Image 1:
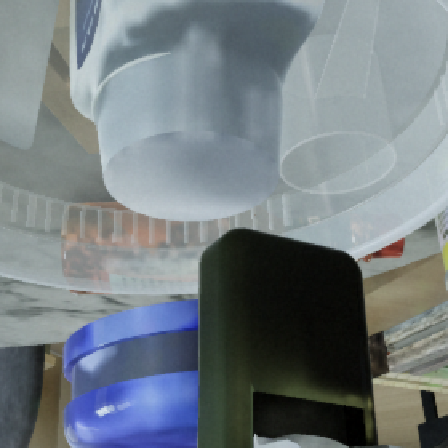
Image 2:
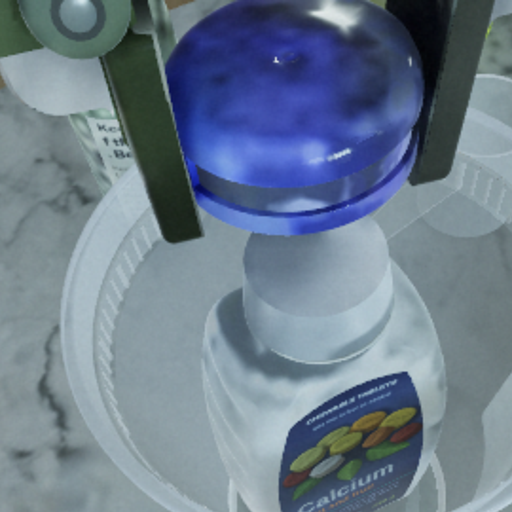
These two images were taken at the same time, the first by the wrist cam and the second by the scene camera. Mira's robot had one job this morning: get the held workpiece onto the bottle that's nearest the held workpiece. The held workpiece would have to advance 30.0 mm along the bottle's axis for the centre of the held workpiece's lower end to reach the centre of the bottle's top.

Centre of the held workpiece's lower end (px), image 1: x=198, y=342
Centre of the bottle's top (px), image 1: x=192, y=180
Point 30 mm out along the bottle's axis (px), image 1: x=196, y=348
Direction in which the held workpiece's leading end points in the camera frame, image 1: [-0.08, -0.89, 0.45]
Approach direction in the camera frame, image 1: [-0.03, -0.87, 0.50]
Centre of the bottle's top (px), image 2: x=315, y=255
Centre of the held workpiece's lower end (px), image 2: x=295, y=146
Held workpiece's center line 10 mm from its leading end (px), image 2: x=291, y=90
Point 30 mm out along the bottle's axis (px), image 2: x=308, y=138
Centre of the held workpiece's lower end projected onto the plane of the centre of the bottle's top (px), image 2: x=304, y=262
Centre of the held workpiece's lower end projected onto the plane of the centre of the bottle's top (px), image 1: x=193, y=172
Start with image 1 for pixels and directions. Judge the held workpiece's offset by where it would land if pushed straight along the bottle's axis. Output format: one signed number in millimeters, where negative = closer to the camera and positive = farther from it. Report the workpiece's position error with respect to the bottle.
-2.7
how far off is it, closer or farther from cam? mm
closer, 2.7 mm
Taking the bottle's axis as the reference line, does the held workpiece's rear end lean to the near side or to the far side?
Far side
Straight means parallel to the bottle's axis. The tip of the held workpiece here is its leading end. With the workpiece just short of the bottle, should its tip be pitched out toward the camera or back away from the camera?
Back away from the camera
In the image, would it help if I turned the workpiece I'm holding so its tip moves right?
Yes
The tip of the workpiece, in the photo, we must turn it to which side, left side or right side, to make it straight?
right
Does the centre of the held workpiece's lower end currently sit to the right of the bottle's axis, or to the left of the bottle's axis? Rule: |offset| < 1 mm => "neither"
neither
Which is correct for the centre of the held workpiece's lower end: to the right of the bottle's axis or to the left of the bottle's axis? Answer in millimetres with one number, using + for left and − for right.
-0.4
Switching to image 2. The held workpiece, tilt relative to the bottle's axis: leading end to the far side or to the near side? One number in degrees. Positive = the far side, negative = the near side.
-3.9
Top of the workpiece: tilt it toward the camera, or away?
Toward
